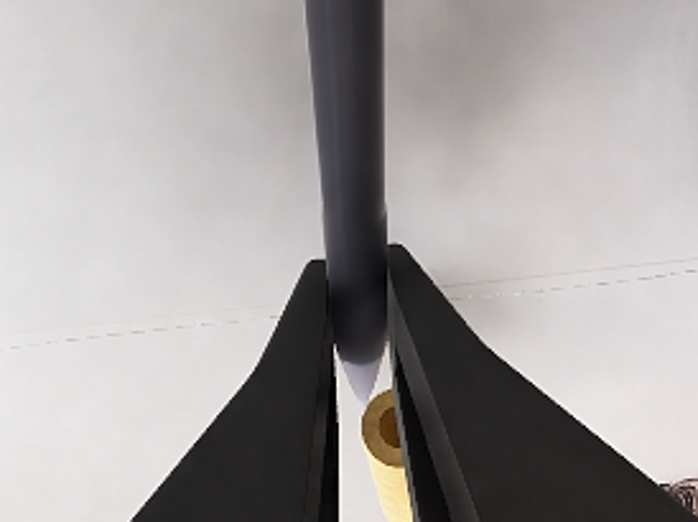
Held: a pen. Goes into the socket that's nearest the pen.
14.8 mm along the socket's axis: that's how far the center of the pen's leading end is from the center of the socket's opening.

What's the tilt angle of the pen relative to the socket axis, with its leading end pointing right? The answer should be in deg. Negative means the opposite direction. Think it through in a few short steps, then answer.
Leading end at (363, 406)
50 mm back along its center line: (358, 251)
If it were straight, that would be at (325, 257)
The difference has a component of 33.6 px right
At about 6.99 px/mm, that's 33.6 / 6.99 = 4.8 mm
Its rear end leans asin(4.8 / 50) = 6° that way, so its leading end points left
Answer: -6
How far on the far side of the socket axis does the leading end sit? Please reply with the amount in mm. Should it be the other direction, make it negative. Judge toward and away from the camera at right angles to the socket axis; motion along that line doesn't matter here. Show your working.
Leading end at (363, 406), socket at (398, 426)
Gap along the axis ≈ 14.8 mm
Pushed straight in, it lands at (371, 437)
Its miss has a component of 4.1 px towards the camera
Scale that way ≈ 5.24 px/mm
Offset = 4.1 / 5.24 = 0.8 mm
Answer: -0.8
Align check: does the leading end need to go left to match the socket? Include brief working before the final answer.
Leading end at (363, 406), socket at (398, 426)
Gap along the axis ≈ 14.8 mm
Pushed straight in, it lands at (371, 437)
Its miss has a component of 28.9 px left
Scale that way ≈ 4.92 px/mm
Offset = 28.9 / 4.92 = 5.9 mm
Answer: no
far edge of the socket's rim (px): (393, 405)
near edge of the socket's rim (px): (403, 448)
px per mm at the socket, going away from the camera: 5.2
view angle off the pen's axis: 23 degrees
